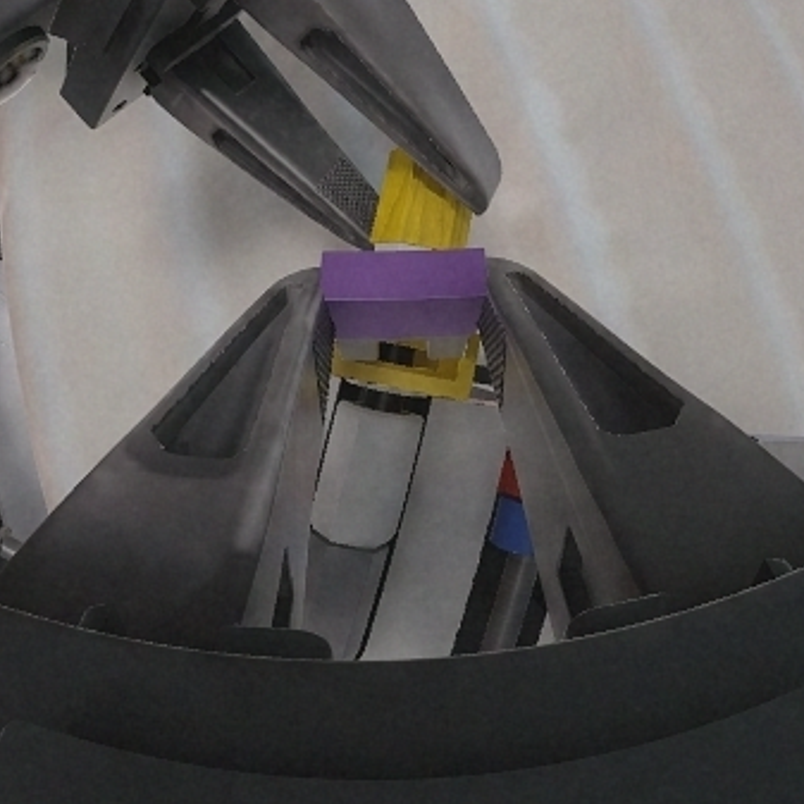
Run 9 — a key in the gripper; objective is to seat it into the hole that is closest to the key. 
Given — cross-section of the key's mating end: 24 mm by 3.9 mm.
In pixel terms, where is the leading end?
(402, 355)

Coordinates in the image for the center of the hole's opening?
(401, 355)

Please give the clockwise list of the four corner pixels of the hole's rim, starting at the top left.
(346, 328), (462, 351), (455, 380), (339, 357)

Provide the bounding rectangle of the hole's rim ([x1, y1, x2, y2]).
[339, 328, 462, 380]

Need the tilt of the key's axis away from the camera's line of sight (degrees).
16°

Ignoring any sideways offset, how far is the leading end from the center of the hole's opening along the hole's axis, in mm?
Hard to tell when looking along the axis: probably 0 to 5 mm. A look from the side would help.

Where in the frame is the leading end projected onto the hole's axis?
(402, 355)

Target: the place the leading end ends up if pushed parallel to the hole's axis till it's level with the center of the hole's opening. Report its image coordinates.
(400, 355)

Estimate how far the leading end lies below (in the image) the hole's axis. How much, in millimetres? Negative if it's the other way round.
0

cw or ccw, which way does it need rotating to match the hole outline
cw

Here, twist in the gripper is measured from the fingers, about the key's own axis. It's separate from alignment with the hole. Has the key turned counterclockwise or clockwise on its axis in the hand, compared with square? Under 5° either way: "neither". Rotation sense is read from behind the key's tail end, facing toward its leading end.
neither

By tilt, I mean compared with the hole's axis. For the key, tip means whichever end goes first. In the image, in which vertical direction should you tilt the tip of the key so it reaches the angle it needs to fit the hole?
Up

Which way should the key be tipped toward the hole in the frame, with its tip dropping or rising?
rising
